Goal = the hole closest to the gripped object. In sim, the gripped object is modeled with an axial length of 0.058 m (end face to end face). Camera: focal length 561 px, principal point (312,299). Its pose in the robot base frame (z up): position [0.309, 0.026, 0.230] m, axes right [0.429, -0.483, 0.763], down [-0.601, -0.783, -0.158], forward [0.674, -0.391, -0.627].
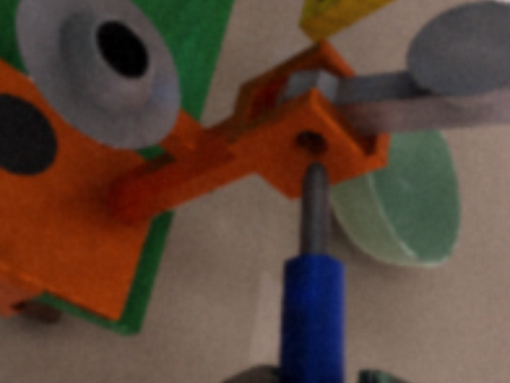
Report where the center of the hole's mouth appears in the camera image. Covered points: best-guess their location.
(310,143)

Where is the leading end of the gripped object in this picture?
(316,166)

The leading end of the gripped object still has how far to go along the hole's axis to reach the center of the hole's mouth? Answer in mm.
2.3 mm

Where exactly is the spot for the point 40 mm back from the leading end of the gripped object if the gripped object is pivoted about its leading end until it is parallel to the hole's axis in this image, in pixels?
(284,337)

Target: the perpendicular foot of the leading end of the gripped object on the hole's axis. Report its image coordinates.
(308,152)

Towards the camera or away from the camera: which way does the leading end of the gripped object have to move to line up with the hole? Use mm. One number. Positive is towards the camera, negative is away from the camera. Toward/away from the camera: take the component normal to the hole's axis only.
4.0

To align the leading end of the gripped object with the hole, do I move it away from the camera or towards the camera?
Towards

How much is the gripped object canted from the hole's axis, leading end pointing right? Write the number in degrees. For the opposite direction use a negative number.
-7.6

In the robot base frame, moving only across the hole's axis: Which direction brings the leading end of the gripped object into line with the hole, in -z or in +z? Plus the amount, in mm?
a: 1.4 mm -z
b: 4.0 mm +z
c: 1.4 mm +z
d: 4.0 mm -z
c

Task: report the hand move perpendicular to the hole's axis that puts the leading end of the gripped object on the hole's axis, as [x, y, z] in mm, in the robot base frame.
[-2.1, 3.8, 1.4]

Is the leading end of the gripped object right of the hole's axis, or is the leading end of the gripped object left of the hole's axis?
Right

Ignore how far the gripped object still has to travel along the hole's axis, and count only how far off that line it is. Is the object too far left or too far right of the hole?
right

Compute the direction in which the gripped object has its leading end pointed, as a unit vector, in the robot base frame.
[0.82, 0.56, -0.08]

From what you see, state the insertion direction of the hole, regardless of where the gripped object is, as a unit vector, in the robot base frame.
[0.88, 0.48, 0.02]
